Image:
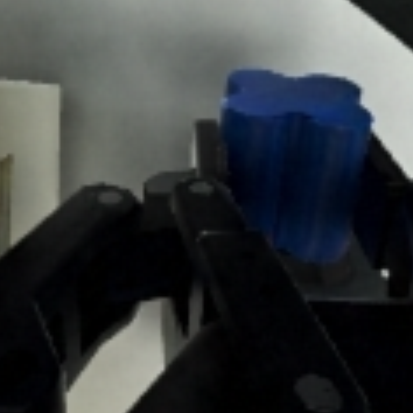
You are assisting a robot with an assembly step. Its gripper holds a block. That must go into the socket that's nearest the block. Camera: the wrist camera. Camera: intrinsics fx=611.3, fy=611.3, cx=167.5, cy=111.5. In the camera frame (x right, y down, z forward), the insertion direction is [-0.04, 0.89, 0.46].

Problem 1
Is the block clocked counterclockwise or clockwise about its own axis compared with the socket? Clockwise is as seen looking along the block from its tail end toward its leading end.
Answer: clockwise
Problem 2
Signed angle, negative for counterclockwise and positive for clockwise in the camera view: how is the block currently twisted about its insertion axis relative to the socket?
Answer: 9.6°
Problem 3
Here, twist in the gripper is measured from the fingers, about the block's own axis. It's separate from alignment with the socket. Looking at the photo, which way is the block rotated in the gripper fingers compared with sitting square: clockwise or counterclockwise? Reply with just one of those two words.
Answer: clockwise
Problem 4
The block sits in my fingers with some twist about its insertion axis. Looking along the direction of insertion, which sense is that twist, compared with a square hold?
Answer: Clockwise
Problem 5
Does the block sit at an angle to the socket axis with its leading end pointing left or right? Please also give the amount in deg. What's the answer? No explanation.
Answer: right, 0.8 degrees
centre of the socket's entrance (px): (274, 240)
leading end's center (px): (277, 223)
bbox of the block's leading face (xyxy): [208, 185, 350, 268]
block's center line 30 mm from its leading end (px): (289, 127)
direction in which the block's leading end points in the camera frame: [-0.04, 0.91, 0.40]
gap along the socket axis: 6.7 mm
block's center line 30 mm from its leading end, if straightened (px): (290, 131)
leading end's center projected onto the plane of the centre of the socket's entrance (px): (274, 241)
